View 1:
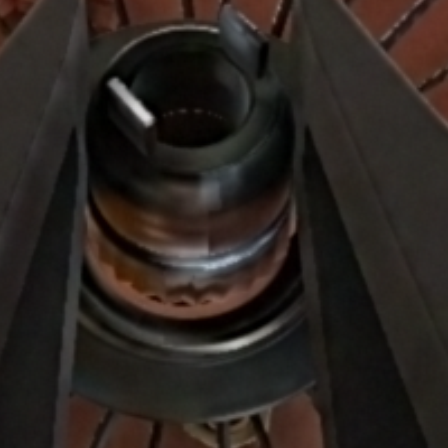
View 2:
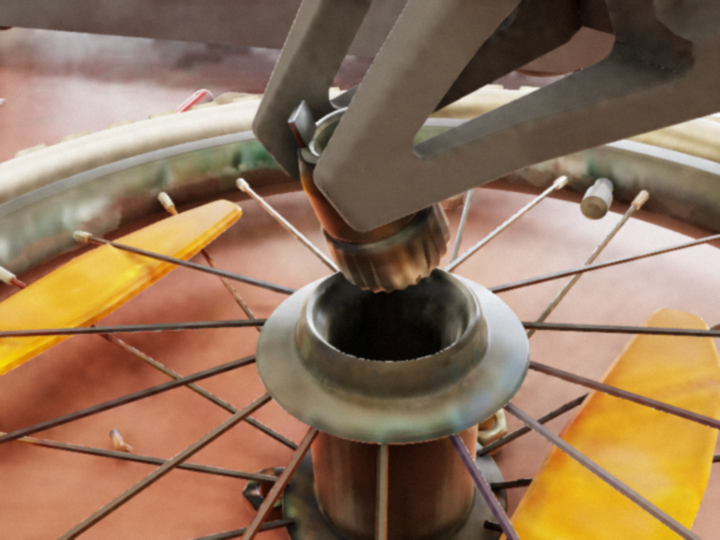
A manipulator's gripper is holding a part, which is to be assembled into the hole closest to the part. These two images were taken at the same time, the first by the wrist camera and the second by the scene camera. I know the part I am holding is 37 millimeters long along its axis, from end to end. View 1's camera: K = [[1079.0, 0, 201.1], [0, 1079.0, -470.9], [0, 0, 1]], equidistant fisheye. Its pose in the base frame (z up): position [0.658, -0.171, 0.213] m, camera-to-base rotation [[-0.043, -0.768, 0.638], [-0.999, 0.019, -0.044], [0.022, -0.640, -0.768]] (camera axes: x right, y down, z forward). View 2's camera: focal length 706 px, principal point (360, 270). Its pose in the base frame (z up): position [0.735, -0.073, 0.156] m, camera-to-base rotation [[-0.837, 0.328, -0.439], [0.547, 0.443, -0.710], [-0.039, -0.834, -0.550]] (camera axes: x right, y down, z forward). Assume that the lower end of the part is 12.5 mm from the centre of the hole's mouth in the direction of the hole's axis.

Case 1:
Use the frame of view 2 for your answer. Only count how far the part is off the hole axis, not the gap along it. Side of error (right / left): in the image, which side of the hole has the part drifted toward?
Right
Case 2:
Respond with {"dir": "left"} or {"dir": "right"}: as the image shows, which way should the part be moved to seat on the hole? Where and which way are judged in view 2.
{"dir": "left"}
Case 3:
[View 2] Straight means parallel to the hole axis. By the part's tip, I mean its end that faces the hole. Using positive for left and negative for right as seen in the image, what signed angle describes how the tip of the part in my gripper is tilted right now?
-17°
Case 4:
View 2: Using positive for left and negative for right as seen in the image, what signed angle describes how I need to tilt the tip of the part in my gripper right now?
17°
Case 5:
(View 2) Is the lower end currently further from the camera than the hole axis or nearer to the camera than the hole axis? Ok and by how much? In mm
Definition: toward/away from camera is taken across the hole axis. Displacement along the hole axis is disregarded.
Further, 1.3 mm
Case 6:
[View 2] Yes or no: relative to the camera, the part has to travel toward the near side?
Yes
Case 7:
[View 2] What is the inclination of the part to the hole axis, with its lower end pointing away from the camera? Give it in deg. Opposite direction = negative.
+13
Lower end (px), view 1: (191, 224)
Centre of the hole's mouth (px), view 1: (187, 215)
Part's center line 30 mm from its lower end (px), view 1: (188, 100)
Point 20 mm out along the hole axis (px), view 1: (189, 205)
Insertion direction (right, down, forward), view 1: [-0.02, 0.64, 0.77]
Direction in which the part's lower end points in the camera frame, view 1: [0.00, 0.88, 0.48]
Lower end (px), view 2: (396, 253)
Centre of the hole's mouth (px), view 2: (390, 306)
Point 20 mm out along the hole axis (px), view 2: (389, 224)
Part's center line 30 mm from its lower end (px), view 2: (344, 138)
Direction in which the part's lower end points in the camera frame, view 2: [0.34, 0.65, 0.68]
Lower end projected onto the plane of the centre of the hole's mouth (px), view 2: (397, 302)
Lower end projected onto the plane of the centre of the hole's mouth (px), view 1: (189, 229)
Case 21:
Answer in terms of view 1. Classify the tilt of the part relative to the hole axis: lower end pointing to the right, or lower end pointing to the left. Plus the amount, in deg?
Right, 1°
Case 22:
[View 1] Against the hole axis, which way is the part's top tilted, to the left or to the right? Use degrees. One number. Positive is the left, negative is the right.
+1
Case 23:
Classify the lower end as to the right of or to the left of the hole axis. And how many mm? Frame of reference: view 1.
Right, 0.3 mm
